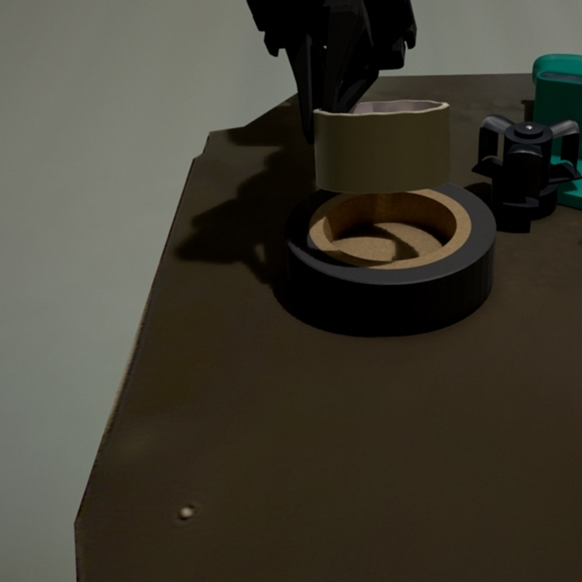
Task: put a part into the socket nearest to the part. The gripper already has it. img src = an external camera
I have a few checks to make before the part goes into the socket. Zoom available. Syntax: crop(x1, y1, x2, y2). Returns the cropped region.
crop(260, 40, 550, 330)
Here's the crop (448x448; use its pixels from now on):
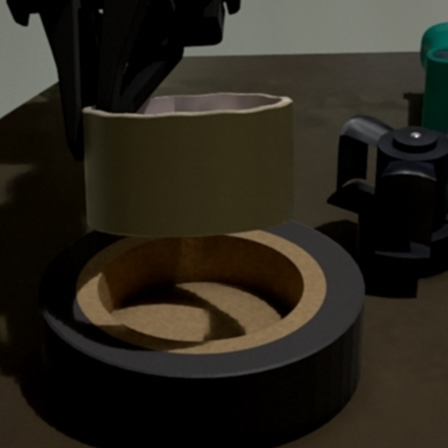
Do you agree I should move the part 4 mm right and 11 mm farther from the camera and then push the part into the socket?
Not yet. Tilt the part's back end 20° closer to the camera, pivoting on its bottom. Then make that move, and guide it straight in.
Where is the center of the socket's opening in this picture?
[200, 284]
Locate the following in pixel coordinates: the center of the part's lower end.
[190, 219]
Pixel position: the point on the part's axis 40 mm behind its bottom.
[187, 121]
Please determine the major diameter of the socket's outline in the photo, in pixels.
206 px
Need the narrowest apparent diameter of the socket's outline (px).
107 px
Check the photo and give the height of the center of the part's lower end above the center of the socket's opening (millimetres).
38 mm
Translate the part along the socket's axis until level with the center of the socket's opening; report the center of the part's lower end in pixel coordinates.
[191, 298]
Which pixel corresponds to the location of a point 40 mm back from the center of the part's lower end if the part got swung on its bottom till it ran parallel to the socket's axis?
[189, 131]
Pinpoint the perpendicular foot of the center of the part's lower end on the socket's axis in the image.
[199, 206]
